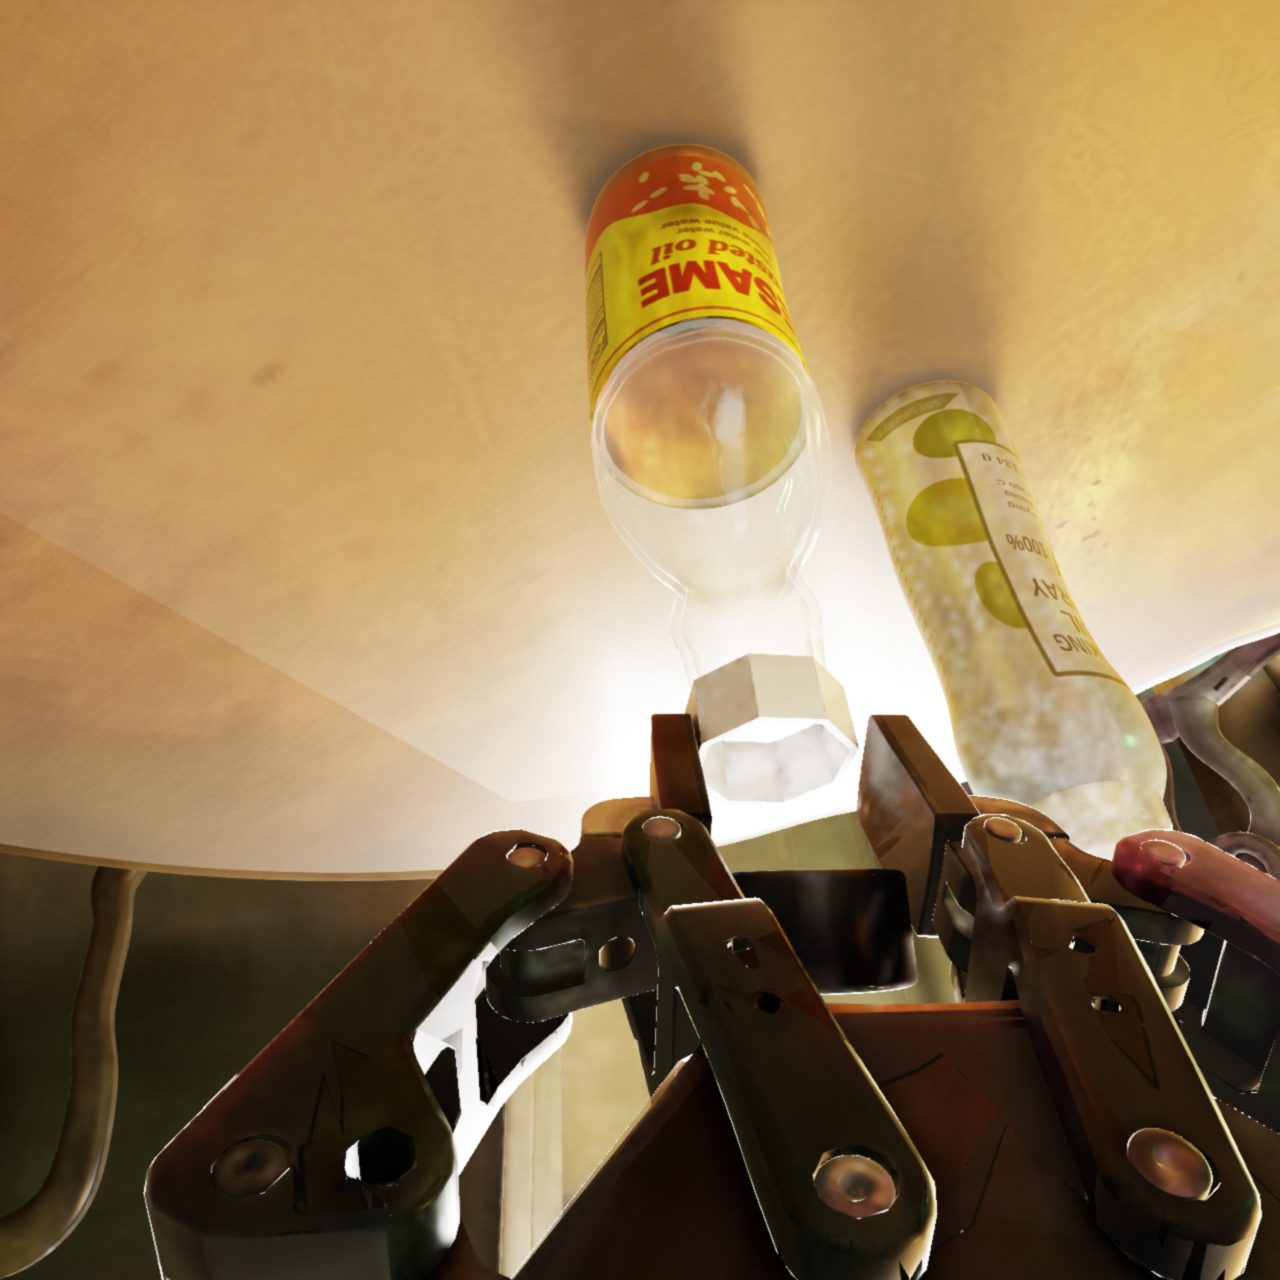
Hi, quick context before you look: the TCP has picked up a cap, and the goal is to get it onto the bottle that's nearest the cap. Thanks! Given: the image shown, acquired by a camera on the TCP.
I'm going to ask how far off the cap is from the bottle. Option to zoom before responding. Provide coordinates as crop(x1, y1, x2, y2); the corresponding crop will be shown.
crop(660, 680, 1000, 1020)
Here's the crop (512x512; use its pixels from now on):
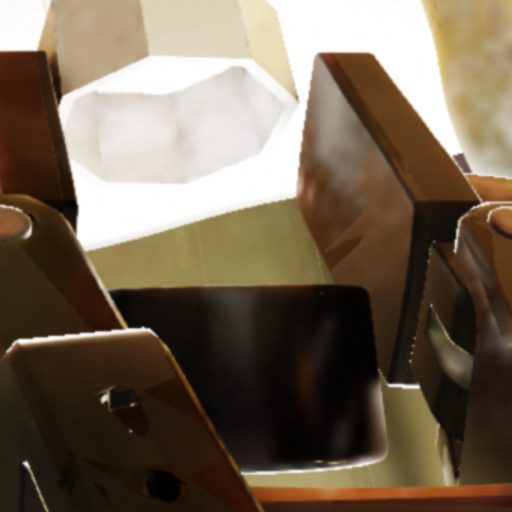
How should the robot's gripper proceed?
Tilt the cap's back end 6 degrees right and 24 degrees closer to the camera, pivoting on its leading end. Then slide it straight on.
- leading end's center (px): (201, 289)
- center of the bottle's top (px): (171, 127)
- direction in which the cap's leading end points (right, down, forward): [-0.02, -0.96, 0.28]
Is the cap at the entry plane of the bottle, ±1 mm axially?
no
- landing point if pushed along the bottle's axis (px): (172, 126)
